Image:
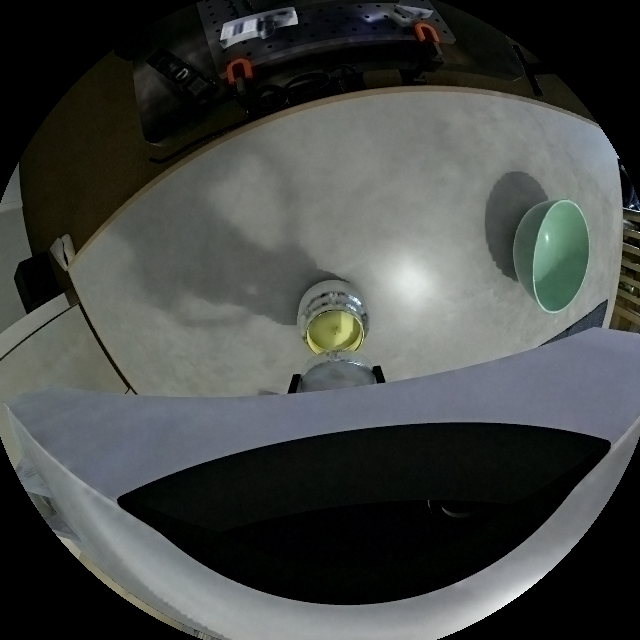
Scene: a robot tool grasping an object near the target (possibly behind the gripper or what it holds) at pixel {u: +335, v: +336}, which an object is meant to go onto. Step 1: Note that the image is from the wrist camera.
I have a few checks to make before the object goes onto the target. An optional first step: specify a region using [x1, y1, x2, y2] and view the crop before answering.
[280, 280, 420, 420]
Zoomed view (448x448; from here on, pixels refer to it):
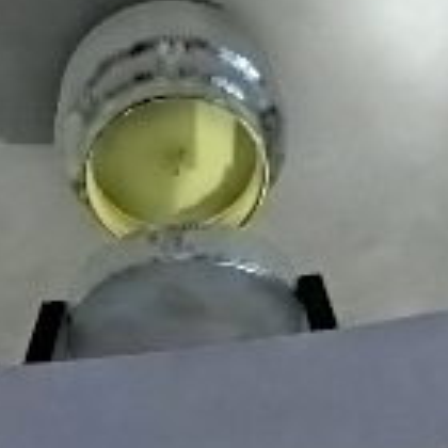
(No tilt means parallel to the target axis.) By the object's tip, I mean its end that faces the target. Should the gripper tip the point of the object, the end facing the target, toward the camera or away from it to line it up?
Away from it
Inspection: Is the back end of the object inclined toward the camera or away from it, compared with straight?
The back end is inclined 11° away from the camera.
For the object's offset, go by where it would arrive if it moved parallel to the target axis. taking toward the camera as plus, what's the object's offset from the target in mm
-14.4 mm
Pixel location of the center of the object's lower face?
(184,303)
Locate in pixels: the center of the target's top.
(176,180)
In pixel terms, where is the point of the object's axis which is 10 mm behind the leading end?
(186,332)
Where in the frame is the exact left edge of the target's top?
(83,188)
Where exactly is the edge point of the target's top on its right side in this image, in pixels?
(269,172)
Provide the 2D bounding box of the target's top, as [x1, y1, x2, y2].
[83, 96, 266, 255]
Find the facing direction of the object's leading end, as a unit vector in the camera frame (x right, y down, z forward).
[0.01, -0.61, 0.79]
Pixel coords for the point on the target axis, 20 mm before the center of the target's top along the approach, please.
(179,215)
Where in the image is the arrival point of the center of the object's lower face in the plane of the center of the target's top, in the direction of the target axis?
(178,219)
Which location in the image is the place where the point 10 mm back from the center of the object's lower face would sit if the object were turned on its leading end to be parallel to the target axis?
(186,327)
